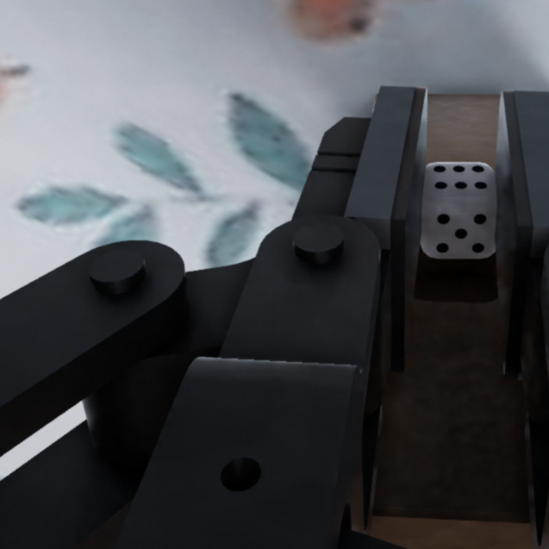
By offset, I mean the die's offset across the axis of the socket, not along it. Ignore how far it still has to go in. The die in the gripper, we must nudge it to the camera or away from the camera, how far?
To the camera, 4.9 mm.
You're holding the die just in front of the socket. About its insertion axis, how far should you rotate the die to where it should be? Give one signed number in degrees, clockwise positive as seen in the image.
+4°
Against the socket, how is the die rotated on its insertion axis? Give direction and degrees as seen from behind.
Anticlockwise 4°
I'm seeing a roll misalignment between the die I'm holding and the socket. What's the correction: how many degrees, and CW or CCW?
4° CW
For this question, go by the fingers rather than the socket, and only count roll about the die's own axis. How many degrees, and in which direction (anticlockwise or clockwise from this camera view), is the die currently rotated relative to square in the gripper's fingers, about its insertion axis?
5°, anticlockwise
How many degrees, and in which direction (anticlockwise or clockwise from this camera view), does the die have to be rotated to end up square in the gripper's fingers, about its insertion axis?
5°, clockwise
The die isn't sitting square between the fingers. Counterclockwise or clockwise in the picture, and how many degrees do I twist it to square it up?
Clockwise, 5°
